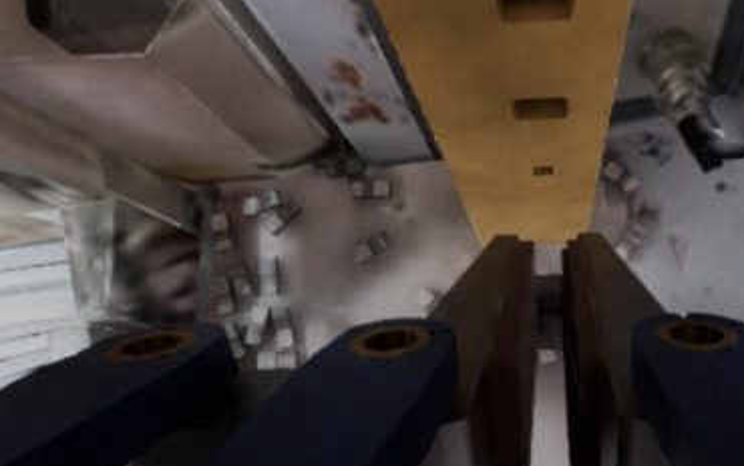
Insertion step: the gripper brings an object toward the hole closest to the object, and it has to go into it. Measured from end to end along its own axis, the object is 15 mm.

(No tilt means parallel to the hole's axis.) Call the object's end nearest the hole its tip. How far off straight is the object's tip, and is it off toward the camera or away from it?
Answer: 4°, toward the camera
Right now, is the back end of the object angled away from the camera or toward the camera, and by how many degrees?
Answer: Away from the camera, 4 degrees
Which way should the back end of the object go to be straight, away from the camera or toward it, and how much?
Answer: Toward the camera, 4 degrees.
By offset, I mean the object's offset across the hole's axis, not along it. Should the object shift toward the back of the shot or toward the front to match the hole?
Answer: Toward the back
